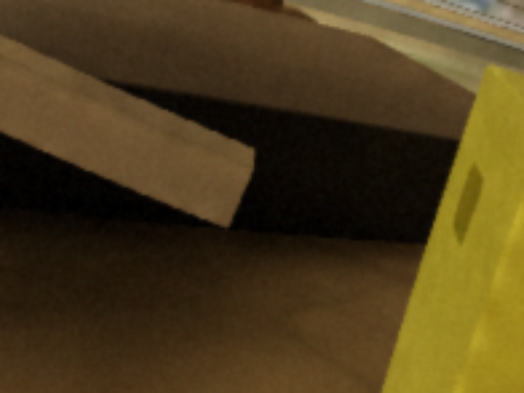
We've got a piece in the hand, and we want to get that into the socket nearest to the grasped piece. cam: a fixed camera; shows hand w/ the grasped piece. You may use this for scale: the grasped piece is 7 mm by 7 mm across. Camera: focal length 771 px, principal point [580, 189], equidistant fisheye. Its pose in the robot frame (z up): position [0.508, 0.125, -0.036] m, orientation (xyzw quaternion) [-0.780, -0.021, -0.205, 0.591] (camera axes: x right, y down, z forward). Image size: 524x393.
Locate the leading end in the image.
[240, 188]

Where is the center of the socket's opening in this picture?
[467, 203]

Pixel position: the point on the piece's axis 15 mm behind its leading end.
[105, 130]

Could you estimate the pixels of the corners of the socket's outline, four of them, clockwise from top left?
[473, 158], [484, 180], [460, 250], [451, 223]

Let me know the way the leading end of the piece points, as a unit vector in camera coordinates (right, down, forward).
[0.79, 0.37, 0.49]

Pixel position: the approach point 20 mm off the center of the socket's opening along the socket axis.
[281, 152]

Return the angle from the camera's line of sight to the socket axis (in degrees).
77

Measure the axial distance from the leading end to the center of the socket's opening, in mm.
23.1

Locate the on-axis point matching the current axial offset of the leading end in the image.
[252, 144]

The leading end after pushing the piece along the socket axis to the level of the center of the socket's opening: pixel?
[456, 244]

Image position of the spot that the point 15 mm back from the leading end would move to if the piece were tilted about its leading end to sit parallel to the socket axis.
[103, 149]

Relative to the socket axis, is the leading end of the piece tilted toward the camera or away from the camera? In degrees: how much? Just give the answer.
10° away

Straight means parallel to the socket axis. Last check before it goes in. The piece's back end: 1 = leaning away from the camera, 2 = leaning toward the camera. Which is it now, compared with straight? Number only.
2

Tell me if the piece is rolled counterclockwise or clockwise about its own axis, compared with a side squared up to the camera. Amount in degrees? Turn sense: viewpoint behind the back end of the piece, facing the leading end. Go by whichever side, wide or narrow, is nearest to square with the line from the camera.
22° clockwise

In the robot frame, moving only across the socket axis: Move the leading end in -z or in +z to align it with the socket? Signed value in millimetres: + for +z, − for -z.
4.3

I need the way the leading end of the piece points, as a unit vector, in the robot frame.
[0.97, 0.18, -0.17]

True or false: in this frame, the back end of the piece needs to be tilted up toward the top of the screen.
False

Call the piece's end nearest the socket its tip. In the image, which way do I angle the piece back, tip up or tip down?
Tip up

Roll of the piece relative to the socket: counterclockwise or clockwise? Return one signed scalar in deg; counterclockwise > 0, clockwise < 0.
-2

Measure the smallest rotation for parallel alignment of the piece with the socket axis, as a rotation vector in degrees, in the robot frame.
[1, -10, -7]

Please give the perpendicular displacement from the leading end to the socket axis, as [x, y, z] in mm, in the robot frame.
[-0.1, 1.1, 4.3]
